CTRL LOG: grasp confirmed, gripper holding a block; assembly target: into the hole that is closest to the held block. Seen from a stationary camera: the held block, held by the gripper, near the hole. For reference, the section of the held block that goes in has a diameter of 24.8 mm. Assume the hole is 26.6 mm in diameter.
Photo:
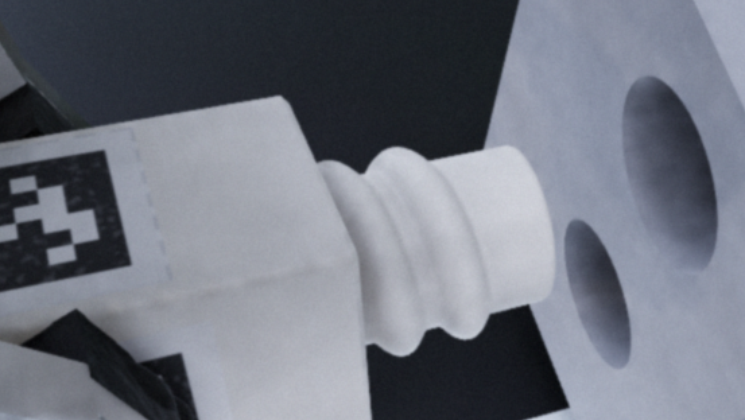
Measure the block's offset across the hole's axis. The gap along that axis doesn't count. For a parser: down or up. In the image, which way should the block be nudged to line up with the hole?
up

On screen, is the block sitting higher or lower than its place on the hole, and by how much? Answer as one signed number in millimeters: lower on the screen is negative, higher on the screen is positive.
-0.7 mm

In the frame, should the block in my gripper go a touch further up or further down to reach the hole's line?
up

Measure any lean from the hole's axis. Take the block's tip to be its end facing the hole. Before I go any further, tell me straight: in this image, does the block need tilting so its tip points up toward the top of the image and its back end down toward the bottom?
Yes

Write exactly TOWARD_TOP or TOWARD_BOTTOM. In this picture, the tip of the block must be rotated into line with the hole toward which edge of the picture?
TOWARD_TOP

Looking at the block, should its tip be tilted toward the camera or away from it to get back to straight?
toward
